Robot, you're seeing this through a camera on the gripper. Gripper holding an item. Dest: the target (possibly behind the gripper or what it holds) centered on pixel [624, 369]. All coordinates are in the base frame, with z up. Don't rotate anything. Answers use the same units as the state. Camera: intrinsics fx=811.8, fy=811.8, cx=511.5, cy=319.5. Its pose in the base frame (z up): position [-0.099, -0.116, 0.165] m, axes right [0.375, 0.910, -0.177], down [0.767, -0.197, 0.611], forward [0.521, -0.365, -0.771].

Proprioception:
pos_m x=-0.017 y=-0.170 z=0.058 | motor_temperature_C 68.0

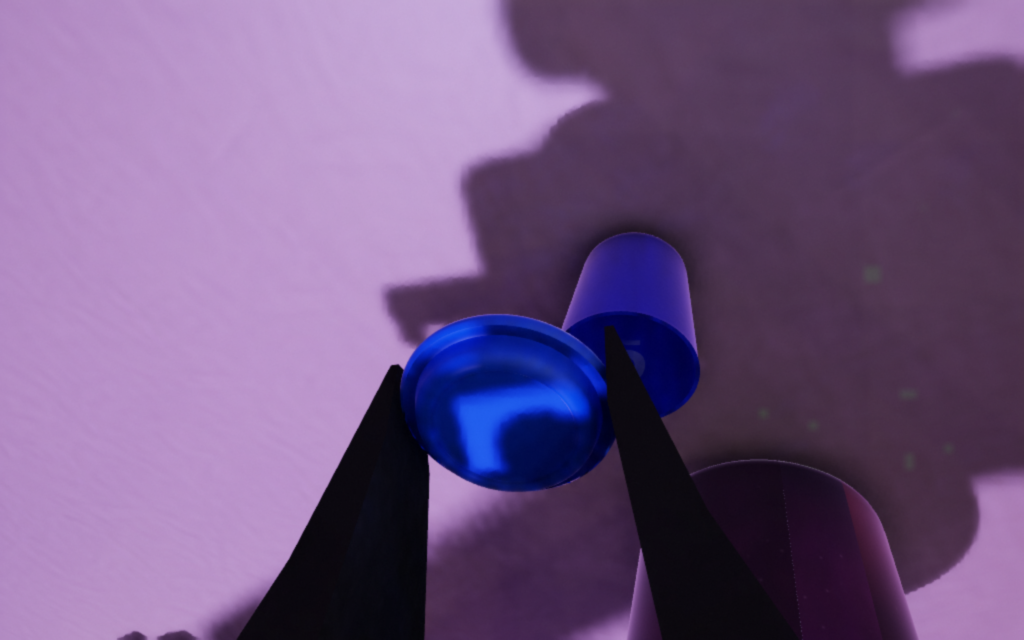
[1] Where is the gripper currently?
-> x=-0.017 y=-0.170 z=0.058

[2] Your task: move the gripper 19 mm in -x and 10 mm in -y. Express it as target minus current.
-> x=-0.019 y=-0.010 z=0.000

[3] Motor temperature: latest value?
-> 68.0 C
